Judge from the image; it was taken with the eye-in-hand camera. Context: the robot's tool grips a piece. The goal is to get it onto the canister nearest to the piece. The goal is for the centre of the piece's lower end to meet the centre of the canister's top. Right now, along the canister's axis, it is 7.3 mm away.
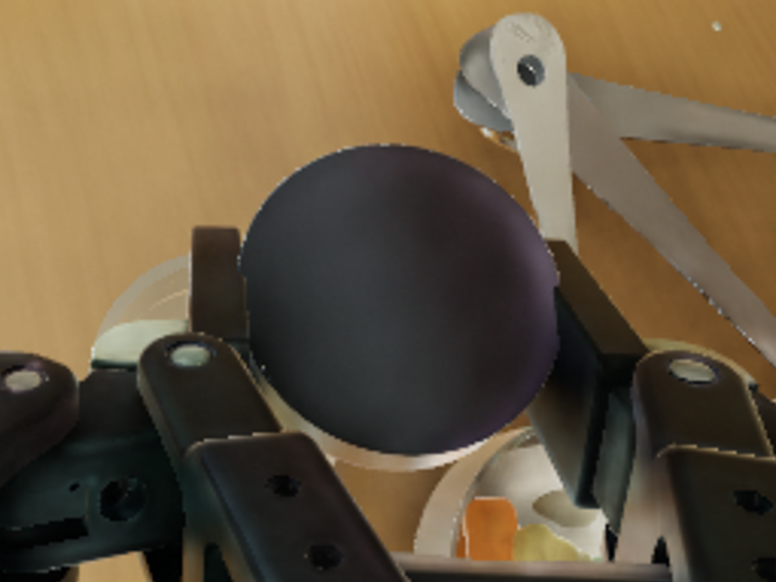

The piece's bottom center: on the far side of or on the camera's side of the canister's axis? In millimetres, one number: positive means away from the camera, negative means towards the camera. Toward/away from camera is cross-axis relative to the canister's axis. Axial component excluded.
13.0
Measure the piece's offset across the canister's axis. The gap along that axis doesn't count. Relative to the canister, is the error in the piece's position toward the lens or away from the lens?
Away from the lens
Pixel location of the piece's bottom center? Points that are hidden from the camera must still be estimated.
(383,314)
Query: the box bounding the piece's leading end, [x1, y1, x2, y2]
[230, 175, 537, 471]
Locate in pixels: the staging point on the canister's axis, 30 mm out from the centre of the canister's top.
(221,305)
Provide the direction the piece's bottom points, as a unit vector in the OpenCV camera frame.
[0.01, 0.42, 0.91]
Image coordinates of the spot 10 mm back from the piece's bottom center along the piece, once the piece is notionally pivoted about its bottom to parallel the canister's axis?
(394,291)
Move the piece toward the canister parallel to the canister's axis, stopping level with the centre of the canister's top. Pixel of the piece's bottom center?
(376,330)
